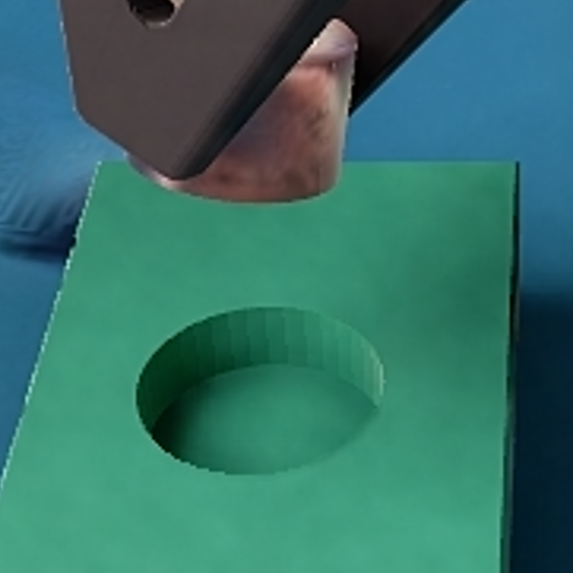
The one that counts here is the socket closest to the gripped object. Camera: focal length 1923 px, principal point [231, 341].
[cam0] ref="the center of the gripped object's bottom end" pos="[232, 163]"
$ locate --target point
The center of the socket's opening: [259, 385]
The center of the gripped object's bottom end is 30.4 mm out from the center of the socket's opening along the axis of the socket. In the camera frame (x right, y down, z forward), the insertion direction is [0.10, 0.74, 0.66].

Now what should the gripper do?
Swing the gripped object's tail end 13° left and 16° to the near side, pivoting on its bottom. Then push it straight in.

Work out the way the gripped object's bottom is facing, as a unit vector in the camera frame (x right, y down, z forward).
[-0.12, 0.90, 0.43]

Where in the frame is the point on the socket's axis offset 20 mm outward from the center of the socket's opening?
[242, 245]

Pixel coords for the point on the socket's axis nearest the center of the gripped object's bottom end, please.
[233, 165]

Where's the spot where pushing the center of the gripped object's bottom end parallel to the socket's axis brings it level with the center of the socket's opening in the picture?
[258, 383]
